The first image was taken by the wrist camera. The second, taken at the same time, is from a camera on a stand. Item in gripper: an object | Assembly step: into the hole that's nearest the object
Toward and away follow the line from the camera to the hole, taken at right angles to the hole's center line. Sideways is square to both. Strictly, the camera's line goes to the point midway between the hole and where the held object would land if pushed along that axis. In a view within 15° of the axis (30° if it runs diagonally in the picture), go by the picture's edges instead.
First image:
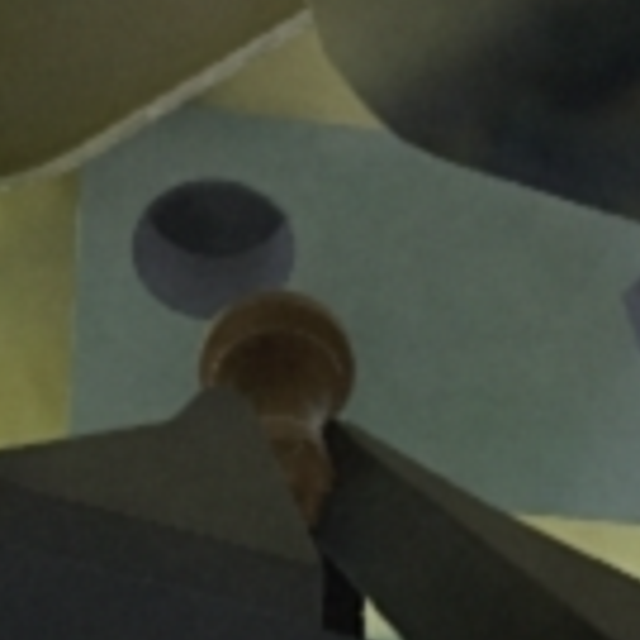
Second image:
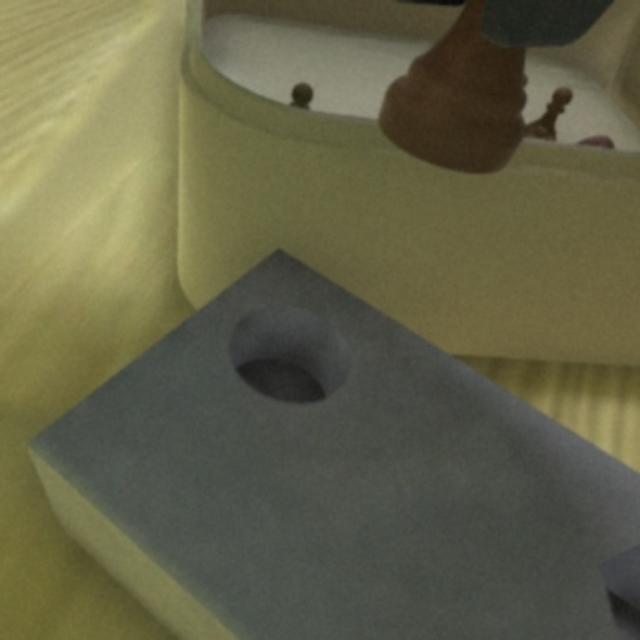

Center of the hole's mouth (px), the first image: [213, 252]
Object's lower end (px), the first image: [276, 358]
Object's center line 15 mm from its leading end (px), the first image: [276, 435]
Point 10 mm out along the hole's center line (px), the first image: [212, 298]
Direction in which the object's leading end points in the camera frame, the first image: [-0.02, -0.53, 0.84]
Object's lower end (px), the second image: [440, 141]
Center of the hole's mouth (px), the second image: [290, 350]
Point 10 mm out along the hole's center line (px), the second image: [303, 307]
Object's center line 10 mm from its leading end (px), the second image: [485, 44]
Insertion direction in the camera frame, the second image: [-0.14, 0.60, 0.79]
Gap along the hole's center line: 34.6 mm
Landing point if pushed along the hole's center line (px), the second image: [353, 337]
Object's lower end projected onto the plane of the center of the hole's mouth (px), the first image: [273, 184]

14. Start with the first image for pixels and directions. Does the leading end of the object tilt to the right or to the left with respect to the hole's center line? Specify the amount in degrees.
Right, 1 degree

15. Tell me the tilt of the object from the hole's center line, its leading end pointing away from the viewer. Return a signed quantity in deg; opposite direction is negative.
8

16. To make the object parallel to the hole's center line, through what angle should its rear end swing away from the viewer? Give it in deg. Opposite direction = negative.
8

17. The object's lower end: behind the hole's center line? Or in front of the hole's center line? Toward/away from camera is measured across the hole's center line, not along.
In front

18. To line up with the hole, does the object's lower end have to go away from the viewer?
Yes
